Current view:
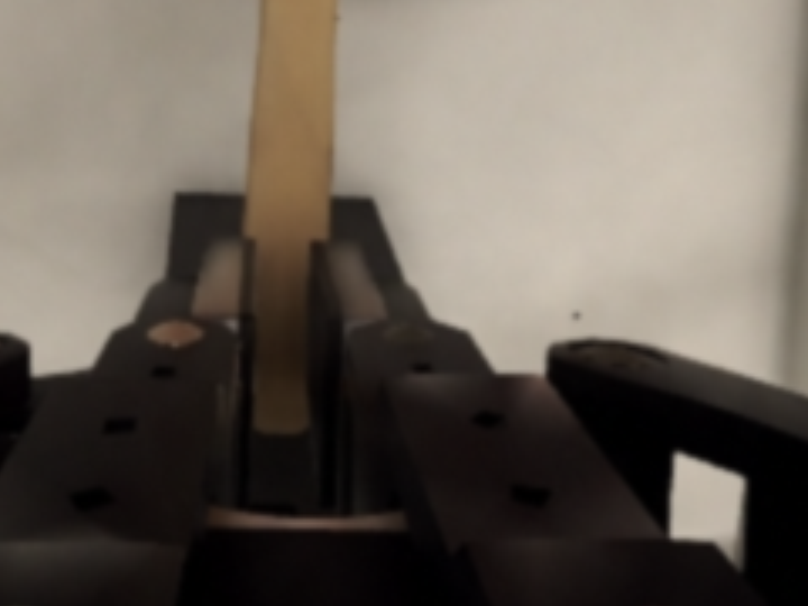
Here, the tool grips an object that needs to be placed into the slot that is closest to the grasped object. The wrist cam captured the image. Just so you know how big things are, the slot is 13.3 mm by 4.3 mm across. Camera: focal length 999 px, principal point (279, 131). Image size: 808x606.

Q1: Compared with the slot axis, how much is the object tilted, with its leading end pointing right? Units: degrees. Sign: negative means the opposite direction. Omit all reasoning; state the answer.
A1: 1
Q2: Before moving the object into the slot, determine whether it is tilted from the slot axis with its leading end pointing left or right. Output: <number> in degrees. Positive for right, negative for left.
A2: 1
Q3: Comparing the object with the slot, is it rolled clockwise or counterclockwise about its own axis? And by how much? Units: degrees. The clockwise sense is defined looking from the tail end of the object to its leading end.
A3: 4° clockwise
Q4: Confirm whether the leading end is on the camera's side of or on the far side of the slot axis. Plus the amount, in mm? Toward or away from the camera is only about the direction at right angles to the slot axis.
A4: 4.8 mm to the far side
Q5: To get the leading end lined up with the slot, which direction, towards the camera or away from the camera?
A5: Towards
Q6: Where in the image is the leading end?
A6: (278, 432)
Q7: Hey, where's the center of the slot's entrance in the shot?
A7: (251, 513)
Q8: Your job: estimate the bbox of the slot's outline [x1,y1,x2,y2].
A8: [205, 503, 298, 523]
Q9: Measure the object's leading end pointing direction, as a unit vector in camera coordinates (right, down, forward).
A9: [-0.04, 0.95, 0.29]
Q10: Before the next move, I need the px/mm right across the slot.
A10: 6.9
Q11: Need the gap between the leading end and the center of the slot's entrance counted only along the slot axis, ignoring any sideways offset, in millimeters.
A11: 10.6
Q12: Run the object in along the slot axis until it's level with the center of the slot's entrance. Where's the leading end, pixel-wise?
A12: (275, 493)
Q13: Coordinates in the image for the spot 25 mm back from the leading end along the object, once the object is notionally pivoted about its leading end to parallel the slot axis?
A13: (288, 276)
